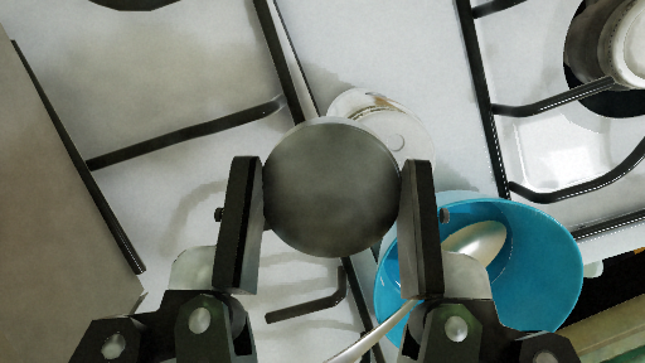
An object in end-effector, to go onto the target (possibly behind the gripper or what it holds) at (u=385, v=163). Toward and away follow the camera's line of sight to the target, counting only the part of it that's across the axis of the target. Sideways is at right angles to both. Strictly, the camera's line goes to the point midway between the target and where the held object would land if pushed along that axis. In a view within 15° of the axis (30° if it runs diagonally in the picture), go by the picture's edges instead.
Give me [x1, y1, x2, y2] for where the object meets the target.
[180, 0, 530, 350]
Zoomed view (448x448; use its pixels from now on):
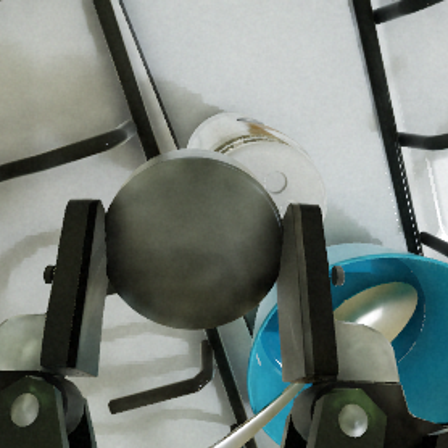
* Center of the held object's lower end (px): [192, 231]
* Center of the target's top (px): [262, 209]
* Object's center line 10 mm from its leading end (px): [192, 245]
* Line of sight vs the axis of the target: 19.7 deg
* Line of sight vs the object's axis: 19.5 deg
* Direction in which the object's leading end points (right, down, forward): [0.01, -0.33, 0.94]
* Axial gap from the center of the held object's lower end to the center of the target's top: 12.7 mm
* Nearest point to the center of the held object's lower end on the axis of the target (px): [271, 222]
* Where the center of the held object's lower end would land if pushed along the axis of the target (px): [190, 217]
